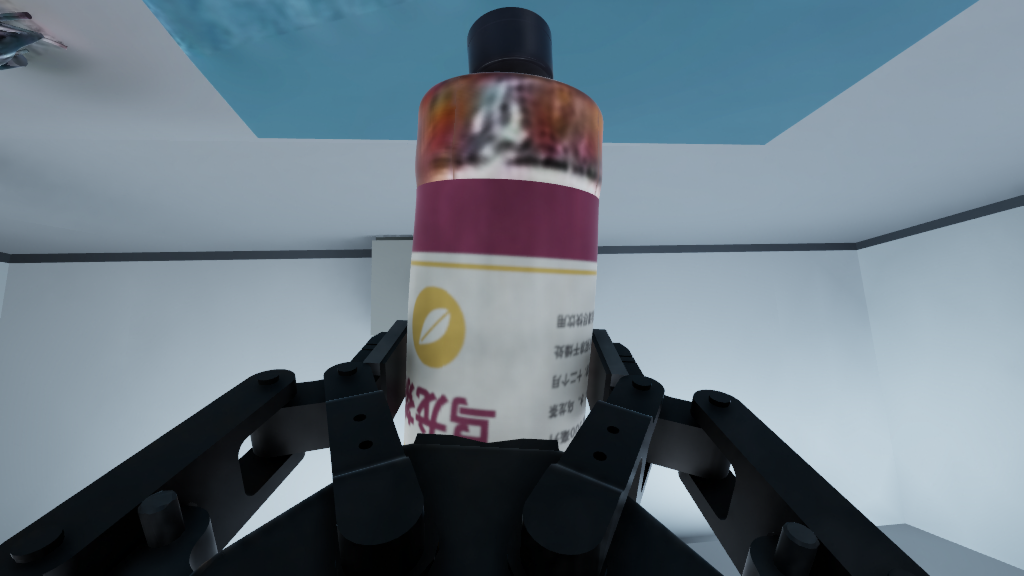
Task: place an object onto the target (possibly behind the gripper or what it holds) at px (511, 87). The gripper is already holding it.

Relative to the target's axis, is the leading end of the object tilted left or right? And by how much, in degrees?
Right, 6 degrees
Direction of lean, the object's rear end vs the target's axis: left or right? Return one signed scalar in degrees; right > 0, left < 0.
-6
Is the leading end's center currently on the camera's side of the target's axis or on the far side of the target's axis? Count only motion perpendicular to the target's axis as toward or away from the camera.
Camera's side
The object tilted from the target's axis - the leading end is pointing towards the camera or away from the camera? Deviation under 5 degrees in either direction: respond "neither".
Towards
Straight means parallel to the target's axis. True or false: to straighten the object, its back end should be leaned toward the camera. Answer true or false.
true
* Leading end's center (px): (511, 108)
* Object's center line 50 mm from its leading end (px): (503, 251)
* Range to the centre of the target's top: 16.2 cm
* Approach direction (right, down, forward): [-0.04, -0.99, 0.16]
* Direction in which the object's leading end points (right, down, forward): [0.06, -1.00, -0.06]
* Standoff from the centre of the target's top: 10 mm
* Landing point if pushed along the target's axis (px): (510, 82)
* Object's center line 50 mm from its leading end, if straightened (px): (517, 247)
